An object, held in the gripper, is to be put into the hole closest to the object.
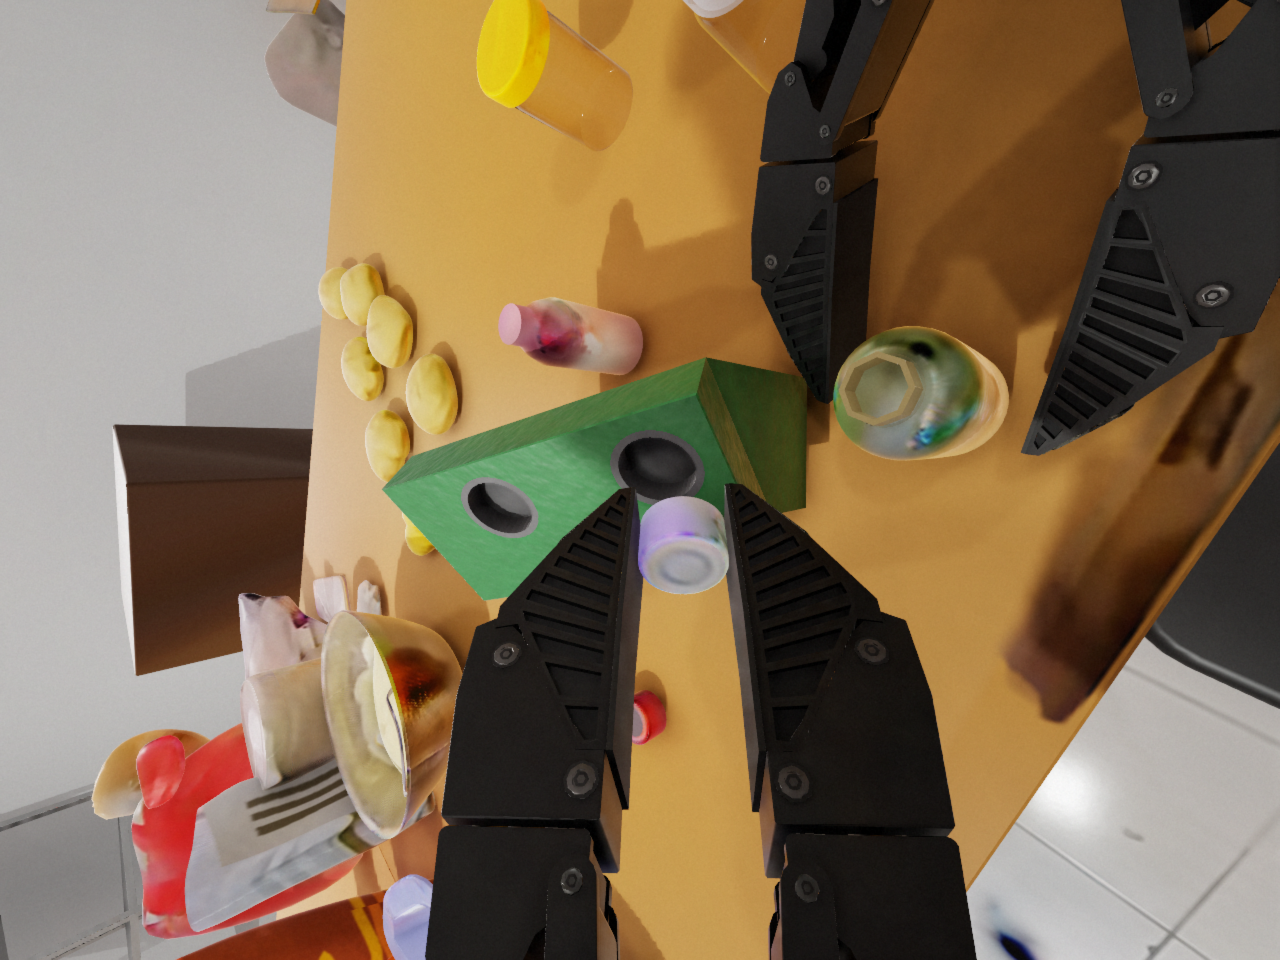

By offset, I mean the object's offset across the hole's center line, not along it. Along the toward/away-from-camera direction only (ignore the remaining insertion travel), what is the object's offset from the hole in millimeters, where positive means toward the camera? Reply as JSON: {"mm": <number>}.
{"mm": 6.1}
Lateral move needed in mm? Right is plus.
-11.5 mm
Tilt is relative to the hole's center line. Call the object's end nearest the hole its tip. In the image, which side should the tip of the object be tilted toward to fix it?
Right
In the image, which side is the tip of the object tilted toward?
Left
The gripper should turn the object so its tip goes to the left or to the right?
So the tip goes to the right.
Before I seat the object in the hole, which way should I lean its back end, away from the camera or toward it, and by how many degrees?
Away from the camera, by 3 degrees.
